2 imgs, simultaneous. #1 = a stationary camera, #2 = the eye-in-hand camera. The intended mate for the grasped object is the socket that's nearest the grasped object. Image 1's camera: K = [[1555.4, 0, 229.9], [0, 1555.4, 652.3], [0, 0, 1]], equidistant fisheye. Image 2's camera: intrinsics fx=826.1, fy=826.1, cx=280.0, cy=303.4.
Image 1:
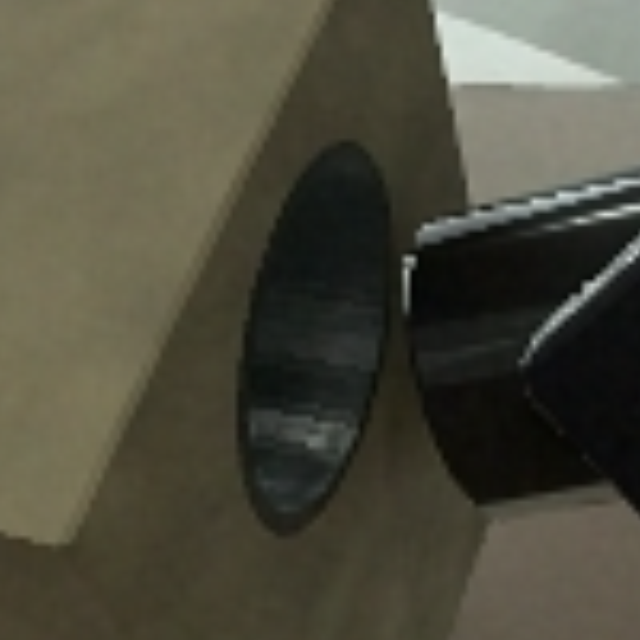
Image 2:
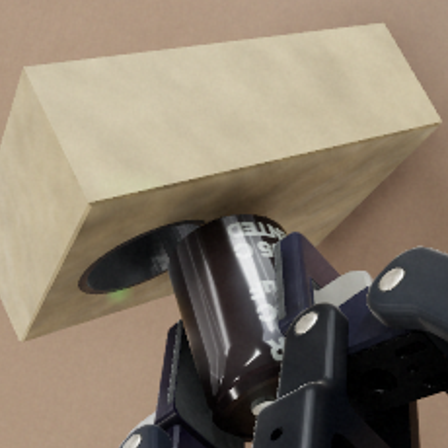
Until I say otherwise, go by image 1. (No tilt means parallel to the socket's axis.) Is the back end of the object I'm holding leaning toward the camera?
Yes.

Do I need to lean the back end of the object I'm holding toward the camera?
No.

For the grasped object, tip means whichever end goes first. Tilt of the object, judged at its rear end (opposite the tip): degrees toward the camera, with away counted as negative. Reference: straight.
7°

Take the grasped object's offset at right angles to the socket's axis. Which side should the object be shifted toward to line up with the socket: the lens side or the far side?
the lens side

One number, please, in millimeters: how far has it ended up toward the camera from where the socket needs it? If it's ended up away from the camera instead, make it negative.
-18.0 mm

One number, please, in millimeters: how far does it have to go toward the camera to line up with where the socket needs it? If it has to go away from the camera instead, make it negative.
+18.0 mm

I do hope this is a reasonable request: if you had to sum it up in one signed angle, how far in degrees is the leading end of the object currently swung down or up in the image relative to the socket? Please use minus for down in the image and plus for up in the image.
-23°
